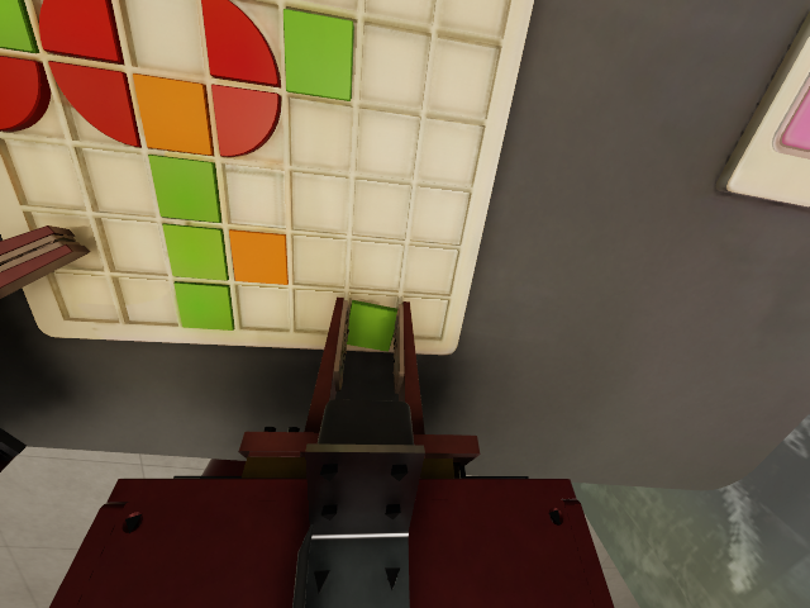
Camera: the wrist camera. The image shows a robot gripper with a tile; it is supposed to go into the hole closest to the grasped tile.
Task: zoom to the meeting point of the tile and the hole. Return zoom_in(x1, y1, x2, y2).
zoom_in(320, 250, 450, 380)
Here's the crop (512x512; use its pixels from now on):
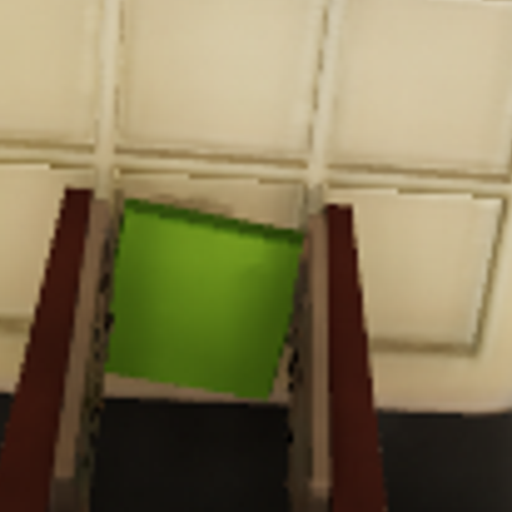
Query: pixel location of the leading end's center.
x=200, y=295
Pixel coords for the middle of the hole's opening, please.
x=202, y=262
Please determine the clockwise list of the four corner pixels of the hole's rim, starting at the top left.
x=111, y=167, x=307, y=184, x=285, y=349, x=102, y=336
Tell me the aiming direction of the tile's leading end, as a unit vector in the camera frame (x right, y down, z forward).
[-0.07, -0.43, 0.90]
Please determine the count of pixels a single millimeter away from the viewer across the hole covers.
6.3
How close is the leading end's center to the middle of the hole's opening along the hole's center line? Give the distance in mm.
0.7 mm
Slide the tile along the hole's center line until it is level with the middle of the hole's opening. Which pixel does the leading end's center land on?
x=200, y=293
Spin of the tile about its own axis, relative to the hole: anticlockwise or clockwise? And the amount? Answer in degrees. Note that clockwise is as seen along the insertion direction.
7 degrees clockwise
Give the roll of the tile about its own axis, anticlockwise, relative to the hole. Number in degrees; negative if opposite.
-7
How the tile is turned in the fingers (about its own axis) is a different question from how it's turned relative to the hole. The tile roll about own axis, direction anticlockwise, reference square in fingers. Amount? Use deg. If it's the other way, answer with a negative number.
-8
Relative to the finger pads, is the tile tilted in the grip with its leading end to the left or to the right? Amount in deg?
Unclear from this view: somewhere between 26 degrees left and 10 degrees right. I'd look again from closer, or from another side.
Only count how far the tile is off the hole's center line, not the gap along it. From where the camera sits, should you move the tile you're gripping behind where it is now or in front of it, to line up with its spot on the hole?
In front
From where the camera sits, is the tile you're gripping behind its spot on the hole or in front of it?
Behind
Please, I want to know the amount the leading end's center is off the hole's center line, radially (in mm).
4.9
